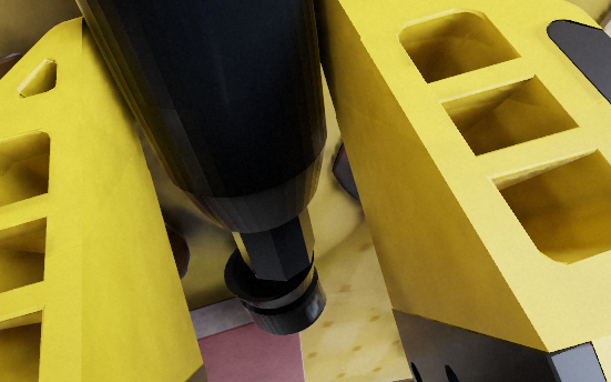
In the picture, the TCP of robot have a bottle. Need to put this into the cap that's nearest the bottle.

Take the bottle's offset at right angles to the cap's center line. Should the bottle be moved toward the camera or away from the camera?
away from the camera

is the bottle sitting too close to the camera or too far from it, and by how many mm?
too close to the camera, 5.3 mm

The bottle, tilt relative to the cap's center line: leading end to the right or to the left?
Left

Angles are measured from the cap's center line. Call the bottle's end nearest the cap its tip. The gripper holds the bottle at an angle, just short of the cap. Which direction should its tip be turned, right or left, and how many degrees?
Right, 4 degrees

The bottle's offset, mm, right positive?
4.0 mm

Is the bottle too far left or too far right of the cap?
right
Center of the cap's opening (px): (268, 263)
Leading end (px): (279, 251)
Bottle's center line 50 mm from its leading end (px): (230, 89)
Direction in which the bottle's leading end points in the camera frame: [0.20, 0.67, 0.72]
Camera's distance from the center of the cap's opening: 13.6 cm
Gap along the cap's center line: 10.1 mm
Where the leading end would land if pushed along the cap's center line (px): (288, 272)
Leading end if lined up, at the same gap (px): (258, 242)
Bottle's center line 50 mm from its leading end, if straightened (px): (212, 95)
